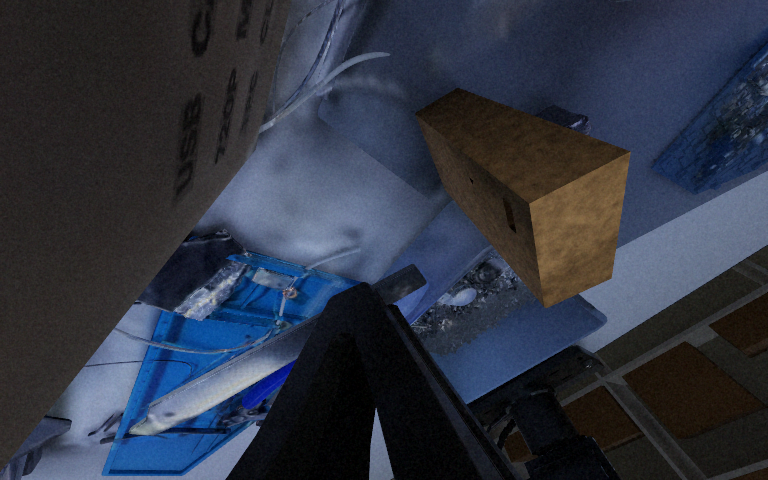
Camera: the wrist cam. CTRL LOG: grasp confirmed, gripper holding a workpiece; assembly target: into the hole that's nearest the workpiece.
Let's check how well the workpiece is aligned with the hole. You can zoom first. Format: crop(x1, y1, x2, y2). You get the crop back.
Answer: crop(380, 150, 600, 370)
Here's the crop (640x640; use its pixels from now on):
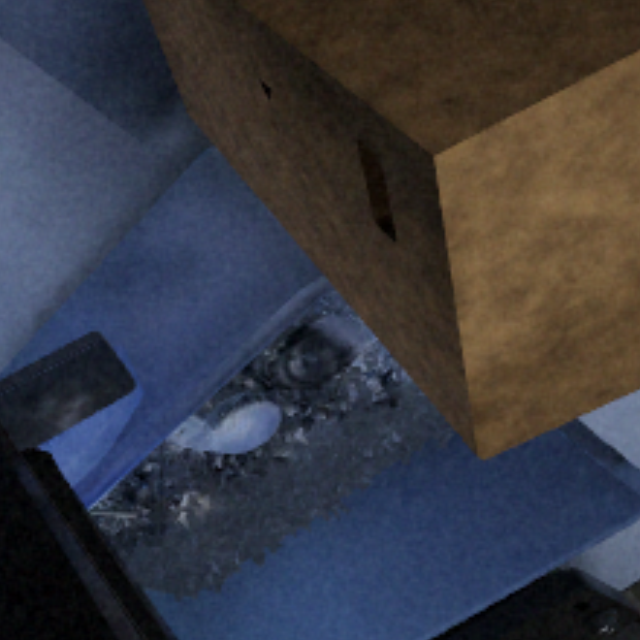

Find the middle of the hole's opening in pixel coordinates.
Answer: (377, 192)

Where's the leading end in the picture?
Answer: (120, 358)

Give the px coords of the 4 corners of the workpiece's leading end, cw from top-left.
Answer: (98, 324), (134, 377), (140, 390), (104, 337)

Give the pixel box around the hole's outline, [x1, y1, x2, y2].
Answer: [355, 136, 398, 246]

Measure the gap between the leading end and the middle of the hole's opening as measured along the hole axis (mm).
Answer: 30.6

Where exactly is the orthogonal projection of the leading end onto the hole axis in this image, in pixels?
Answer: (108, 330)

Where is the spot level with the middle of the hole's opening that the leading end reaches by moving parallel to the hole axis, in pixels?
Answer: (405, 213)

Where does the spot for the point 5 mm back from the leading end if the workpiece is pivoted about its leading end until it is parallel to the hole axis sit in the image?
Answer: (76, 380)

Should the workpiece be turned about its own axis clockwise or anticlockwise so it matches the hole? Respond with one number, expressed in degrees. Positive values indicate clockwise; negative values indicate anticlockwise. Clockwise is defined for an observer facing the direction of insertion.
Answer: 0.6

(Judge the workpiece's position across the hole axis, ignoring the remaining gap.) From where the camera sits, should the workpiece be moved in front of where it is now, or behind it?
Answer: behind

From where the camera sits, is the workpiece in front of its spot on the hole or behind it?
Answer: in front

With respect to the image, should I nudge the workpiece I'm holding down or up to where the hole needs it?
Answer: up

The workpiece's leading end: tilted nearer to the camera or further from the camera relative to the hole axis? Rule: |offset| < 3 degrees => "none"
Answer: none
